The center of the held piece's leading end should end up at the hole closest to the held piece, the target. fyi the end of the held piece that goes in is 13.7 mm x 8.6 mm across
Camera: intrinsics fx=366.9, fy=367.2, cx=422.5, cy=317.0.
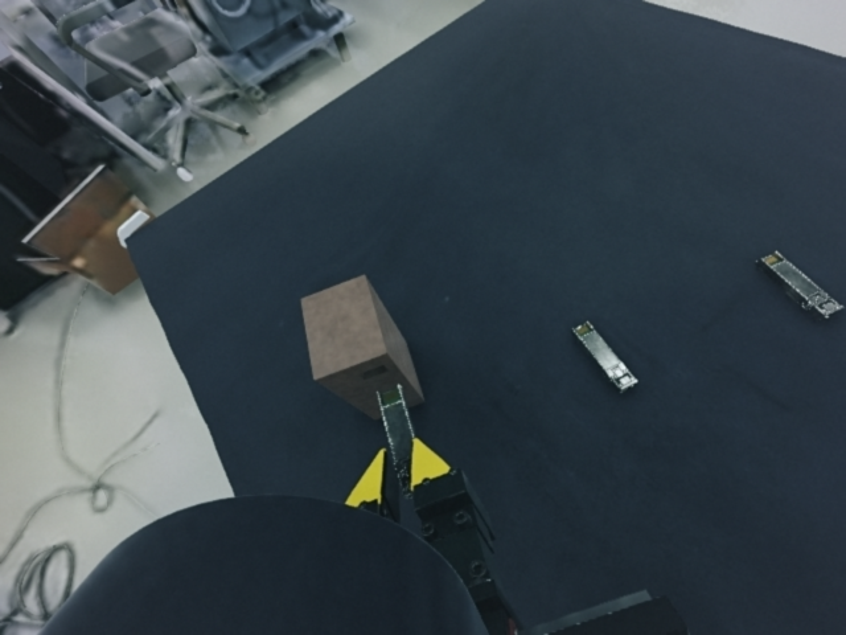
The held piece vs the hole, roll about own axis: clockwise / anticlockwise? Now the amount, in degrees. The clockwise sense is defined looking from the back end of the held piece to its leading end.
Clockwise, 1 deg

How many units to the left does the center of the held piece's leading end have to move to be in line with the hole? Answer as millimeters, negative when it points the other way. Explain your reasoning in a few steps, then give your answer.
Leading end at (389, 389), hole at (373, 372)
Gap along the axis ≈ 12.9 mm
Pushed straight in, it lands at (384, 369)
Its miss has a component of 10.8 px to the right
Scale that way ≈ 1.72 px/mm
Offset = 10.8 / 1.72 = 6.3 mm
Answer: 6.3
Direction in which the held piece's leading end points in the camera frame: [-0.29, -0.80, 0.53]
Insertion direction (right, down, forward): [-0.29, -0.82, 0.49]
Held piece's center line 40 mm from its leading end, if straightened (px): (408, 460)
